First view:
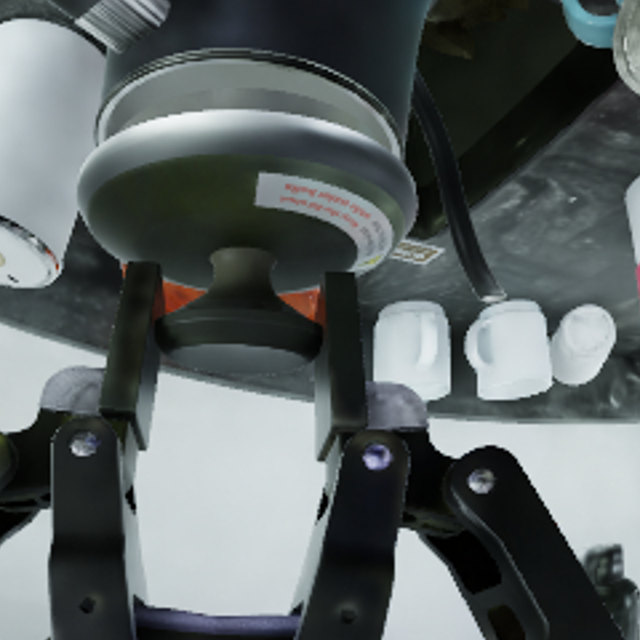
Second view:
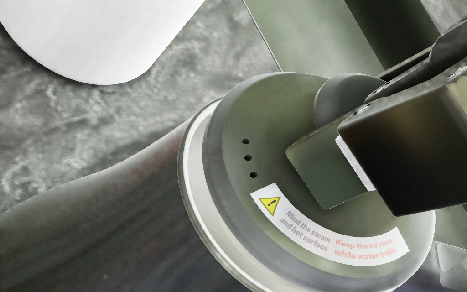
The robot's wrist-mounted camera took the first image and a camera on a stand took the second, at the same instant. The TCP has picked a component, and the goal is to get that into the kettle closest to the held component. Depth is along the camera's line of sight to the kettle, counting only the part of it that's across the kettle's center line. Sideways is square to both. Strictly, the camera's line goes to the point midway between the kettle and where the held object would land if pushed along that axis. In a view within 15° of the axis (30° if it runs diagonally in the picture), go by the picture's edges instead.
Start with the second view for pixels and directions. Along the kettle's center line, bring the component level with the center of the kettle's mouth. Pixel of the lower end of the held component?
[296, 206]

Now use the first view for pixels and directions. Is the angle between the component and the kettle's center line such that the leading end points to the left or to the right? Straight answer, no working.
left

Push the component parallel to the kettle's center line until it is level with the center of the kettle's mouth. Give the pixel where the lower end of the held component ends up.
[249, 160]

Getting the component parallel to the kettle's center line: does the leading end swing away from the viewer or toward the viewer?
away

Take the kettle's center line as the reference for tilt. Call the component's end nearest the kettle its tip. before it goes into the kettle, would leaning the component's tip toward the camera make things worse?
yes

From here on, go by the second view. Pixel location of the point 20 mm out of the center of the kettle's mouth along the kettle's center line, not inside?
[325, 165]

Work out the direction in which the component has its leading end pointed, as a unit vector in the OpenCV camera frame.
[-0.42, 0.54, 0.73]

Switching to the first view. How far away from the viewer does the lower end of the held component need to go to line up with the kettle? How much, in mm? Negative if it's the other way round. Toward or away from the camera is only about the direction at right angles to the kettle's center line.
3.7

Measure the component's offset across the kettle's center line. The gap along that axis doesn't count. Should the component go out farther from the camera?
Yes

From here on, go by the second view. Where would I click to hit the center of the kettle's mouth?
[290, 196]

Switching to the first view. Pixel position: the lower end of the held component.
[248, 173]

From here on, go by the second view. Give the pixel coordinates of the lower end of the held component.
[303, 200]

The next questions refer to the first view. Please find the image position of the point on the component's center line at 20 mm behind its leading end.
[244, 246]

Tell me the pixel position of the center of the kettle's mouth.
[246, 168]

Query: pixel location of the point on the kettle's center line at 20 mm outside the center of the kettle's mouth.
[237, 235]

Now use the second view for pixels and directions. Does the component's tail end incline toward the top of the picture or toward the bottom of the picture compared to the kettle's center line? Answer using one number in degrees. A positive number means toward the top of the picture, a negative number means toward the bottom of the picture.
3.8

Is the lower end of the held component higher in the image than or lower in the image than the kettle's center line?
lower
